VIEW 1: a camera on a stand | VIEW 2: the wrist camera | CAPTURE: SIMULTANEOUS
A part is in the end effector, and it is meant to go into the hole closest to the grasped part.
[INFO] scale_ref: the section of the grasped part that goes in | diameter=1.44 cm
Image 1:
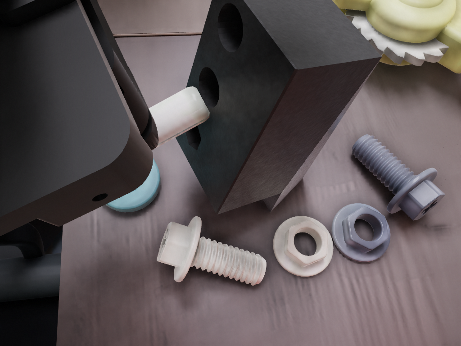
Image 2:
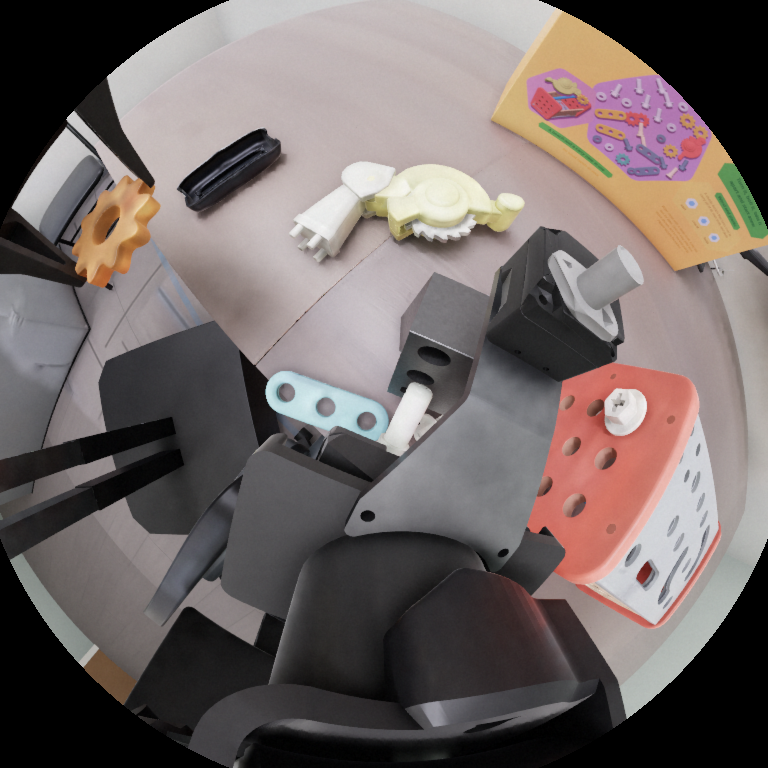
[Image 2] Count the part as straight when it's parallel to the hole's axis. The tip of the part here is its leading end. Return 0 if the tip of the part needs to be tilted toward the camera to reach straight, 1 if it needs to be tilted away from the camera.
1

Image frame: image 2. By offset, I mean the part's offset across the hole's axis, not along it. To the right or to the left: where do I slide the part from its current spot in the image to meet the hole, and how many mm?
To the left, 3.0 mm

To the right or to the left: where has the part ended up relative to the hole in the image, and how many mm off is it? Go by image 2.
To the right, 3.0 mm

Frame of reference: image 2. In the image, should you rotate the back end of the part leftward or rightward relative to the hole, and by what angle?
Rightward, 5°

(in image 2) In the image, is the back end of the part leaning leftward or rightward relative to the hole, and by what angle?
Leftward, 5°

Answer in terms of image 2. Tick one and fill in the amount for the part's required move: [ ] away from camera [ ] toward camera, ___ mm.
Toward camera, 3.4 mm
